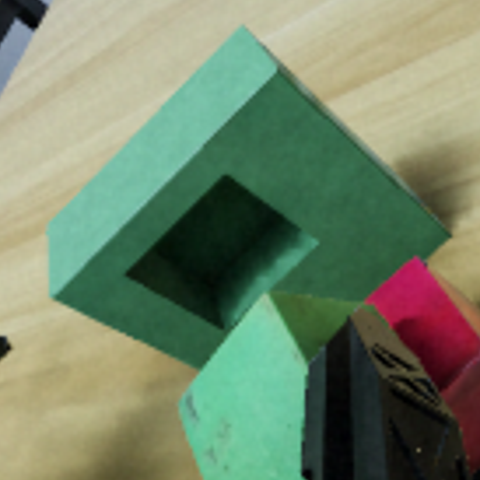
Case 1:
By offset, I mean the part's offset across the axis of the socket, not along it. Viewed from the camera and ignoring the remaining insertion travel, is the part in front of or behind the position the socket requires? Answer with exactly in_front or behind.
in_front
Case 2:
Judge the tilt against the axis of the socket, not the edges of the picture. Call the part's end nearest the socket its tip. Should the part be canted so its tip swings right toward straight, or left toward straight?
Right
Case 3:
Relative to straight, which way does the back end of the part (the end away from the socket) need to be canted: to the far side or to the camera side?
Camera side
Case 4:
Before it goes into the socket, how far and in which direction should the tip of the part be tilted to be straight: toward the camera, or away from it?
13° away from the camera
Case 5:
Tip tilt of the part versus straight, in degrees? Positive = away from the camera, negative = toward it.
-13°
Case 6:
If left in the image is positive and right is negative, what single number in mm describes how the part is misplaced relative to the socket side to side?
-4.0 mm
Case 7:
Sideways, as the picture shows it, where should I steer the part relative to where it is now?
Further left
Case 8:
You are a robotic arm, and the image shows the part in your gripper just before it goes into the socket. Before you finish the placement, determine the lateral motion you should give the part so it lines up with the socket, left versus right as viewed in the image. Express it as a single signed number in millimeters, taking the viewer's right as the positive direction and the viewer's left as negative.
-4.0 mm
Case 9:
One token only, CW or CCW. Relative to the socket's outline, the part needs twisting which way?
CW
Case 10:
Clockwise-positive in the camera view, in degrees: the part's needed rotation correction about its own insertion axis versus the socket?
14°
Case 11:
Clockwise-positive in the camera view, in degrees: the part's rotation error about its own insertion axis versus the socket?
-14°
